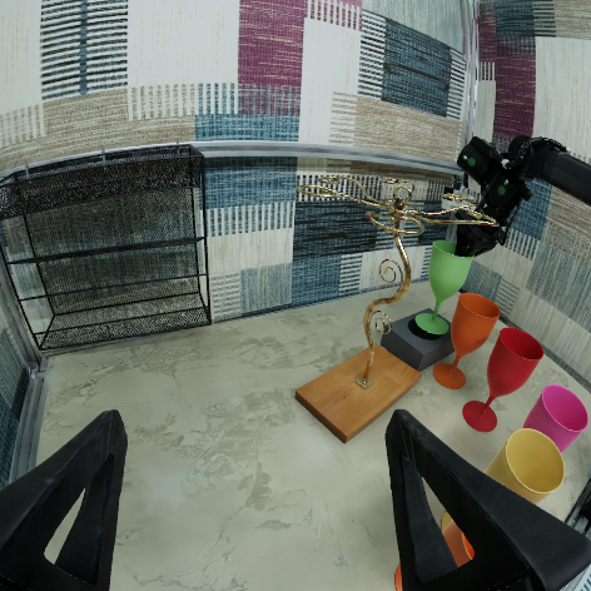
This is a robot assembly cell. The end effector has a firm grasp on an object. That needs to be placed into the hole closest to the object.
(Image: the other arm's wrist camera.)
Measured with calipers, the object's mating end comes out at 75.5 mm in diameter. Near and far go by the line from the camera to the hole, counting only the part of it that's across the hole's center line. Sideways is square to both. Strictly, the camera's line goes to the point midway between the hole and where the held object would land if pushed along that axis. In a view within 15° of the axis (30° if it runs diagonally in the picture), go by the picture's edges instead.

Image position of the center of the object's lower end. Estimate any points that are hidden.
(431, 323)
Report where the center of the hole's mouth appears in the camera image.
(424, 328)
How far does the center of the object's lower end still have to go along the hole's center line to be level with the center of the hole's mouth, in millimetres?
Can't tell exactly from this far: probably 0 to 23 mm. A closer look would settle it.
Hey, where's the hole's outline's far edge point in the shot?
(428, 320)
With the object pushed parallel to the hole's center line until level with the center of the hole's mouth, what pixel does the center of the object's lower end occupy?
(430, 328)
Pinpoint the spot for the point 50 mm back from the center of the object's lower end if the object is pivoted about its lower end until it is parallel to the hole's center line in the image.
(438, 303)
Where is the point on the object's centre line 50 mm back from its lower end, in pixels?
(438, 302)
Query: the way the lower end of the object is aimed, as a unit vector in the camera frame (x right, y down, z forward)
[-0.01, 0.86, 0.50]
